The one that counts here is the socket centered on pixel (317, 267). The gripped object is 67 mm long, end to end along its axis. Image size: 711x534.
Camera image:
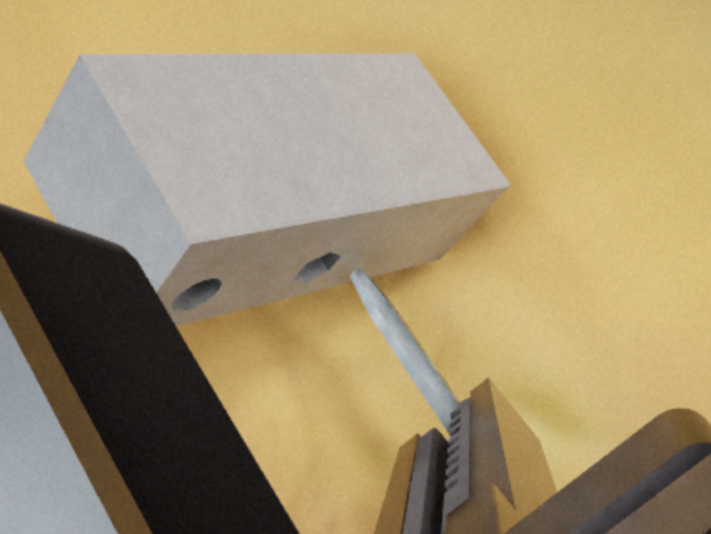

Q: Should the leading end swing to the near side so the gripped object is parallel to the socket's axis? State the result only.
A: yes

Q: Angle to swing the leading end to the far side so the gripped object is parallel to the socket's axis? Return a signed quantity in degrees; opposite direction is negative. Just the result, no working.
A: -5

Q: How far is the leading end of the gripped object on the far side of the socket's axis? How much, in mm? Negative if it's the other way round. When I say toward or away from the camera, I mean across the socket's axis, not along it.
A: +8.0

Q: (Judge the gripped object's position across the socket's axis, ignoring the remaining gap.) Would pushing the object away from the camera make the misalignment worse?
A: Yes

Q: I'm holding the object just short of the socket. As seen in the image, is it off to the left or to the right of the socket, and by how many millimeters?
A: To the right, 4.8 mm

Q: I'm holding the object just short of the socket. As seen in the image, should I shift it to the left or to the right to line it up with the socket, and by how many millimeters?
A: To the left, 4.8 mm

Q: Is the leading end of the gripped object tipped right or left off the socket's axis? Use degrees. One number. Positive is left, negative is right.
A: +1
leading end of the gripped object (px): [356, 272]
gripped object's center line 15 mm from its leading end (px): [405, 344]
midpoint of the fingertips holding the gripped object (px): [469, 445]
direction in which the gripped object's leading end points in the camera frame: [-0.55, -0.74, 0.39]
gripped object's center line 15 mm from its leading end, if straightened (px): [404, 347]
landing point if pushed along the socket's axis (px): [351, 265]
